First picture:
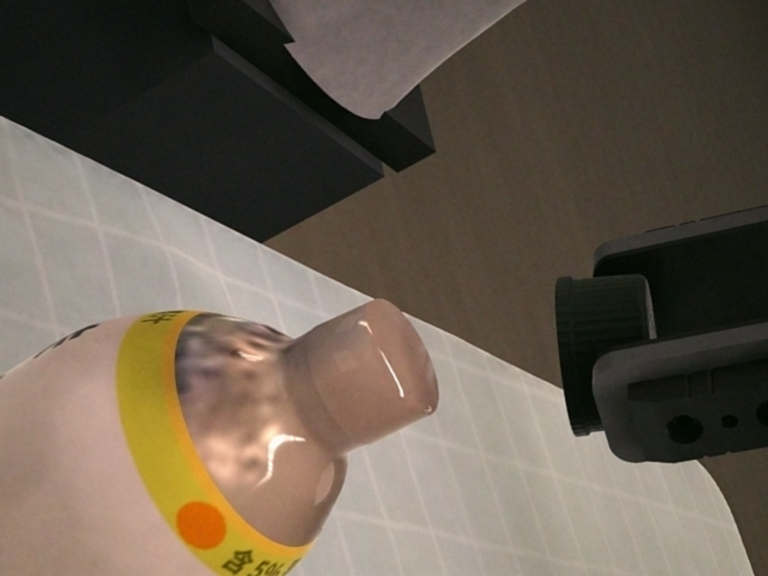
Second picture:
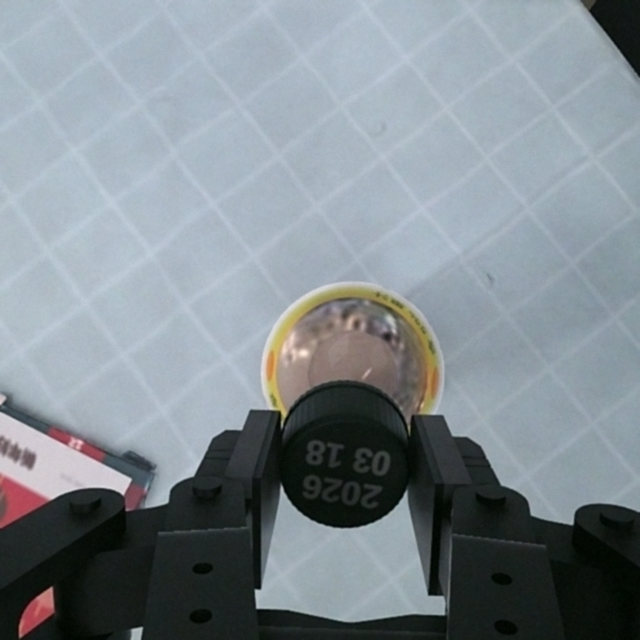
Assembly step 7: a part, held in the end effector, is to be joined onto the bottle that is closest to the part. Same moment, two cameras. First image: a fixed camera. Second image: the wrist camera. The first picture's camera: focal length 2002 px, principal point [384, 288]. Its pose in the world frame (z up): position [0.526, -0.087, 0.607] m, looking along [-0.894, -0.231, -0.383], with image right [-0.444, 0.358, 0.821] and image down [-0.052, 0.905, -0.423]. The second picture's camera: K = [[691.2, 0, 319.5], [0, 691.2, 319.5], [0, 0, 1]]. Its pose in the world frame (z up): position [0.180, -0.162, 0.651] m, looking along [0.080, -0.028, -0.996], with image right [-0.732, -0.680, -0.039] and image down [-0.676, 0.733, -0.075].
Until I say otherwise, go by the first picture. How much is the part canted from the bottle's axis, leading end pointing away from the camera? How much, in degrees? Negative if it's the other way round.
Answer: -12.8
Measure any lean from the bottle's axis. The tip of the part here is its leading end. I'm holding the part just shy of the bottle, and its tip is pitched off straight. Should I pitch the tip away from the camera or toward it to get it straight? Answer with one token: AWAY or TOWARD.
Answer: AWAY
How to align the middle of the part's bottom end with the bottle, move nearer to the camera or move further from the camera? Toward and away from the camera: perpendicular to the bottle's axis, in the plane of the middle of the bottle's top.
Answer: Nearer
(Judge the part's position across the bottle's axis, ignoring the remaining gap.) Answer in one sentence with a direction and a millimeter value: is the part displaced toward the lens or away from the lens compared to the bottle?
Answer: It is displaced 6 mm away from the lens.
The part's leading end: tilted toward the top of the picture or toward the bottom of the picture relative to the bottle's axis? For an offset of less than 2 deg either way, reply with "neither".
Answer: Up
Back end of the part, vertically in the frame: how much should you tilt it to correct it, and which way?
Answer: 19.6°, up
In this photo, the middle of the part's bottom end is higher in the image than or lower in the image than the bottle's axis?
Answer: Lower
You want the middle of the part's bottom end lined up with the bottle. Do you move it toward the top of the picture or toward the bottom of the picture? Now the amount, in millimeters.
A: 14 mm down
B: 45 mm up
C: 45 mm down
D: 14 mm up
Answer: D
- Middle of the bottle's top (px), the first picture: [403, 356]
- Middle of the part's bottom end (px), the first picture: [566, 357]
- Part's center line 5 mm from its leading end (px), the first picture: [592, 354]
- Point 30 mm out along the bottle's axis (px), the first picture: [535, 291]
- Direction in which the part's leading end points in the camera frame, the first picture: [-0.98, 0.11, 0.18]
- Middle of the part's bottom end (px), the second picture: [344, 437]
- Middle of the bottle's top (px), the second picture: [352, 374]
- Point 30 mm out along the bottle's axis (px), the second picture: [353, 375]
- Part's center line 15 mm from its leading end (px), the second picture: [344, 471]
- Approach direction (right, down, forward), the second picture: [0.04, 0.07, 1.00]
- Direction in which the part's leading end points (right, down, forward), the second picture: [0.04, -0.32, 0.95]
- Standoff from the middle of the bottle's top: 28 mm
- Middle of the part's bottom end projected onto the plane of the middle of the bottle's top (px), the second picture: [345, 428]
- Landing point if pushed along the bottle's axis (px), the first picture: [445, 415]
